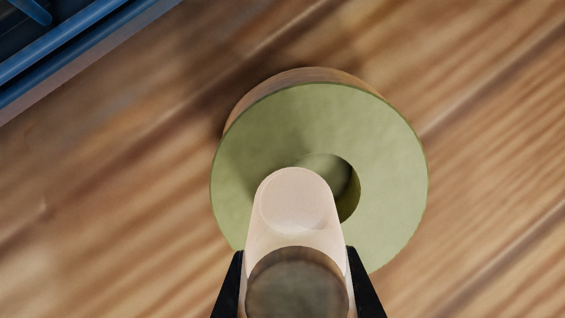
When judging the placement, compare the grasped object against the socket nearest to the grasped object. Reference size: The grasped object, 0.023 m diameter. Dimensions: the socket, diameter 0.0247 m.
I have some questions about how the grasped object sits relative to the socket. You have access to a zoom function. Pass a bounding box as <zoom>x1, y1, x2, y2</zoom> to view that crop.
<zoom>180, 78, 420, 318</zoom>
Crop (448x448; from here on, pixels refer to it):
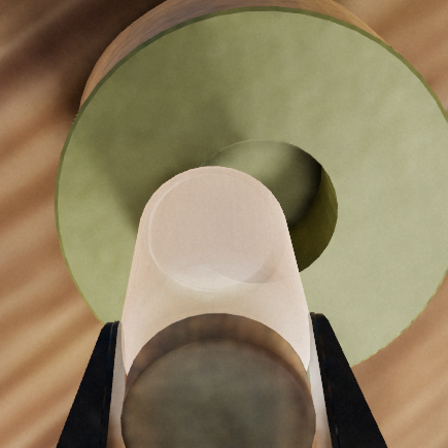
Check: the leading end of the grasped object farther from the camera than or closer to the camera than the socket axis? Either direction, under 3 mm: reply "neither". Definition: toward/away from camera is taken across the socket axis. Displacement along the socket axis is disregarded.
neither
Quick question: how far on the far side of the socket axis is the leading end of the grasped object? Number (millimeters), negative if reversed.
1.2
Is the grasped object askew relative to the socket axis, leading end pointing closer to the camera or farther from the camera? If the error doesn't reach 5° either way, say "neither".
neither
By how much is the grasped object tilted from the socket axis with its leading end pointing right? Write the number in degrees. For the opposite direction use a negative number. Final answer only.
1
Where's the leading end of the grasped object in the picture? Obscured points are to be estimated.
x=212, y=232
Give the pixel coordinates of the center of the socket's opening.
x=259, y=213
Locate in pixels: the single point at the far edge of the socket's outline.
x=267, y=283
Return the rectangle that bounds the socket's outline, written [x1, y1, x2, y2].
[182, 138, 337, 283]
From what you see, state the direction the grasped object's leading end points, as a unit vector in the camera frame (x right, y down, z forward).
[0.01, -0.29, 0.96]
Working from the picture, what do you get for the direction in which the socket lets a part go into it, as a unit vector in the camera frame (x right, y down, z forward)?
[0.00, -0.31, 0.95]
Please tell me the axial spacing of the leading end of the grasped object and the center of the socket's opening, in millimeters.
2.8 mm
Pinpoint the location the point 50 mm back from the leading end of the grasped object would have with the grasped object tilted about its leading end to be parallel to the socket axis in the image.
x=223, y=427
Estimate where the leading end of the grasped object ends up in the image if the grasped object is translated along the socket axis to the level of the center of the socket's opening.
x=212, y=225
